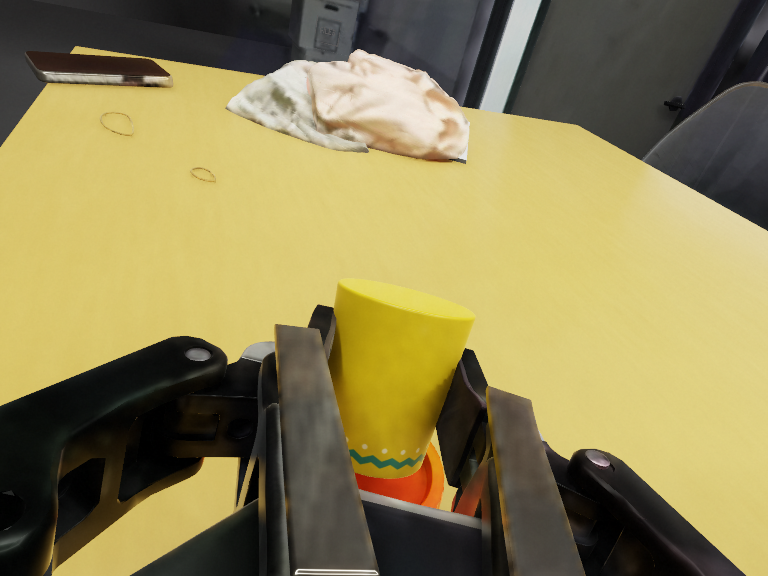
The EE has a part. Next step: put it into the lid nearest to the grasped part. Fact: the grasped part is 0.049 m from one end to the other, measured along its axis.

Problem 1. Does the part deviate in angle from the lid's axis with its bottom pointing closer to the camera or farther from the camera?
closer
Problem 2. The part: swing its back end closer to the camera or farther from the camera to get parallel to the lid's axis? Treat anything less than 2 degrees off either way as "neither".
closer
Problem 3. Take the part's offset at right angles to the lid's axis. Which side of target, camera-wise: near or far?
Near.
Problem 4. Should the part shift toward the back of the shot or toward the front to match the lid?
Toward the back
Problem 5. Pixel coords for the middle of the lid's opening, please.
(375, 463)
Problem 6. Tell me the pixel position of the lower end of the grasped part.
(367, 447)
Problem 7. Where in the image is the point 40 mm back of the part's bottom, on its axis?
(399, 325)
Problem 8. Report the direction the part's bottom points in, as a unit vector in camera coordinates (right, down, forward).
[-0.24, 0.96, 0.13]
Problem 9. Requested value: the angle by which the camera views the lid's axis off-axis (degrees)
37.8 degrees
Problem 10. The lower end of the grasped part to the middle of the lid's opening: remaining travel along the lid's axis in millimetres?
13.9 mm
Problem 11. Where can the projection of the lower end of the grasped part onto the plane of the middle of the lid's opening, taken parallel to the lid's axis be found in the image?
(359, 474)
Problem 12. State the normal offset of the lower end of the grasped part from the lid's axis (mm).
7.5 mm
